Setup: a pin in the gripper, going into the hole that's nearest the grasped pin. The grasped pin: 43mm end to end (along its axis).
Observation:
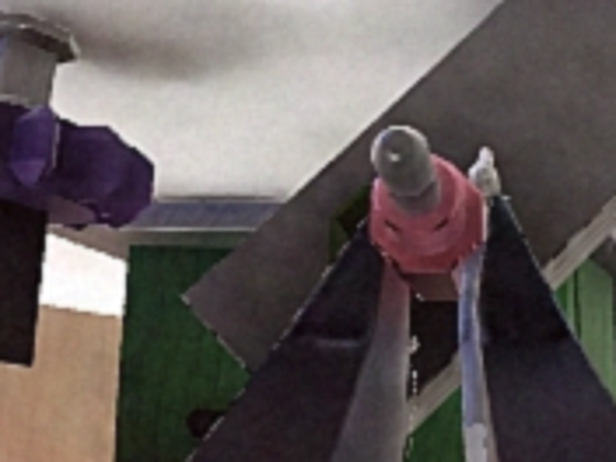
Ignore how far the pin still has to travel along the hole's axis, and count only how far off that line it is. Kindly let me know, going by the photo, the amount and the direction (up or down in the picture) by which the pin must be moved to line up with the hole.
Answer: Up, 3.0 mm
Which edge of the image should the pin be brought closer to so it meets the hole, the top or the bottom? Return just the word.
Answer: top
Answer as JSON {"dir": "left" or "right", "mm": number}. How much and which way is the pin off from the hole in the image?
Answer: {"dir": "right", "mm": 7.0}
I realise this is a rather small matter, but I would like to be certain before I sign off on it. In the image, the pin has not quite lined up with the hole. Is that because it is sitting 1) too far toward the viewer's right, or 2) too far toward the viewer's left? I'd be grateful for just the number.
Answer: 1
